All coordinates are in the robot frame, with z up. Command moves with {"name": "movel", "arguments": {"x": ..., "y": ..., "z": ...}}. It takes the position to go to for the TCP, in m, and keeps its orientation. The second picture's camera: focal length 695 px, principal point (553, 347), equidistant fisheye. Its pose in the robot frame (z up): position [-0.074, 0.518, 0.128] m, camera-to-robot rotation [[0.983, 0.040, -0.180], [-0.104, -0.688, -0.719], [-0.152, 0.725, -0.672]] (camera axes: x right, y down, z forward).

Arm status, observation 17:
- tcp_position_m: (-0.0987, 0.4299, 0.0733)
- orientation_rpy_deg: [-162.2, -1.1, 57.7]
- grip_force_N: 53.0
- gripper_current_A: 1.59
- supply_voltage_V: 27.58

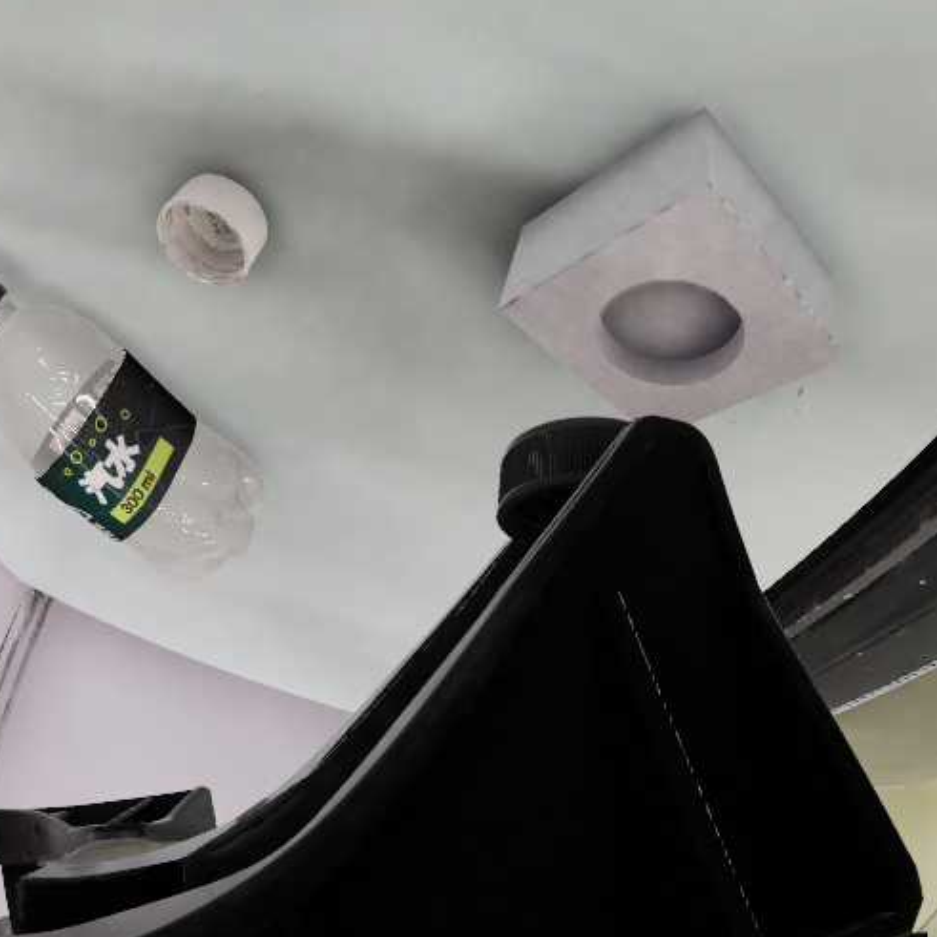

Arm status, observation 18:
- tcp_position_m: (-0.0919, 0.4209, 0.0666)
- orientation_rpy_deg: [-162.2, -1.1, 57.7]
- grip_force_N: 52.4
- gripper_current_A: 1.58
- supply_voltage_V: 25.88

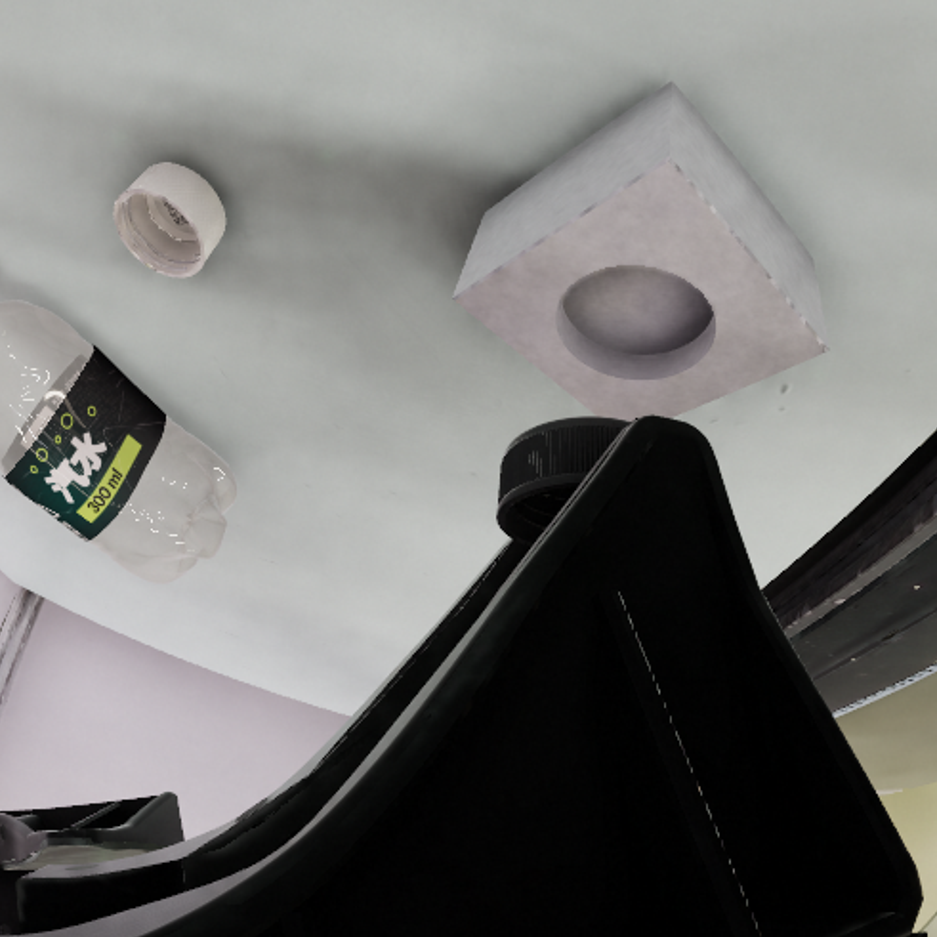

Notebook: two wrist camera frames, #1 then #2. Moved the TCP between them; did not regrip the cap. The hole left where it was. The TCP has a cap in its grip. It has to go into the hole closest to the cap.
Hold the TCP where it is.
{"name": "movel", "arguments": {"x": -0.0919, "y": 0.4209, "z": 0.0666}}
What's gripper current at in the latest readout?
1.58 A
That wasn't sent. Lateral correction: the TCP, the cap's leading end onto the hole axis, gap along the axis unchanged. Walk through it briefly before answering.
Now at (-0.0919, 0.4209, 0.0666)
Move by (0.0060, 0.0011, 0.0000)
x: -0.0919 + 0.0060 = -0.0859
y: 0.4209 + 0.0011 = 0.4220
z: 0.0666 + 0.0000 = 0.0666
Answer: {"name": "movel", "arguments": {"x": -0.0859, "y": 0.4220, "z": 0.0666}}
